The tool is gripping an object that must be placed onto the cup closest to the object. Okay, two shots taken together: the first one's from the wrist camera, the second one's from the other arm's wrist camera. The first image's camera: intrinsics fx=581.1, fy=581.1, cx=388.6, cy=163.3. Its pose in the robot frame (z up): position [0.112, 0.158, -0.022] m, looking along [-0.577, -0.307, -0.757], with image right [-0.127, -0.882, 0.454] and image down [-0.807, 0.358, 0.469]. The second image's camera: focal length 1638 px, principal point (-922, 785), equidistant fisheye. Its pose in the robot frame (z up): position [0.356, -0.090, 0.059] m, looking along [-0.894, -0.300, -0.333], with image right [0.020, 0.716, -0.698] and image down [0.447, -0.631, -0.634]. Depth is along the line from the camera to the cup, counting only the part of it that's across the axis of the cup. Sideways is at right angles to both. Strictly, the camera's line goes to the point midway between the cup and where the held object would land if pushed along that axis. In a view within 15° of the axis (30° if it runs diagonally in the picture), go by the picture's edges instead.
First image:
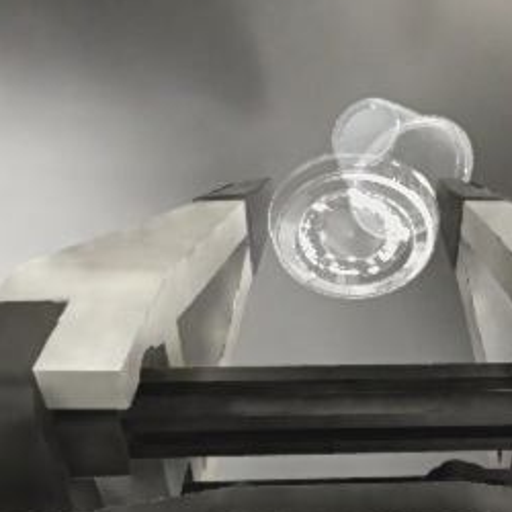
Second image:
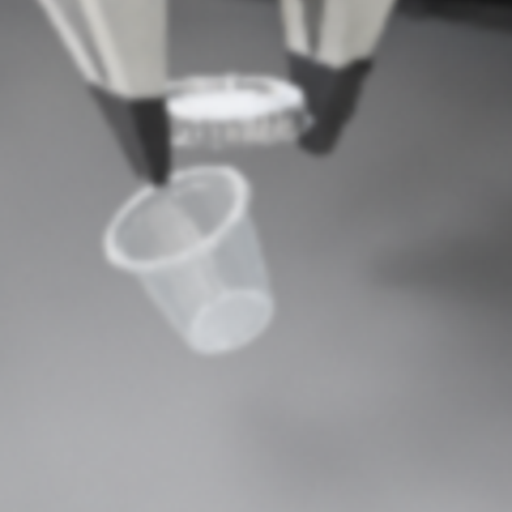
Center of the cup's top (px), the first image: (415, 181)
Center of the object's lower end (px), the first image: (354, 223)
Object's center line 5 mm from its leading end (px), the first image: (354, 234)
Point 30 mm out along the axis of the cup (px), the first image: (469, 236)
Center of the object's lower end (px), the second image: (225, 122)
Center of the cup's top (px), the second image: (174, 214)
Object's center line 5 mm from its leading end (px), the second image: (223, 103)
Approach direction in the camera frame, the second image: [0.70, 0.63, 0.33]
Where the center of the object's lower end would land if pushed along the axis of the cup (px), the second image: (245, 160)
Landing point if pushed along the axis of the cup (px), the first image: (338, 201)
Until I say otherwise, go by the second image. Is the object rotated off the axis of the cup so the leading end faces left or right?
Left
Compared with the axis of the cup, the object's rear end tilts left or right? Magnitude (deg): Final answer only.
Right, 23°
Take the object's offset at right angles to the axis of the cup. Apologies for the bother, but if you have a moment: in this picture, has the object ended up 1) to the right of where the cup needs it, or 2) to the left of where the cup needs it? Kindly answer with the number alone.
1
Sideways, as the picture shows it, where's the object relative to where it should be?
Too far right
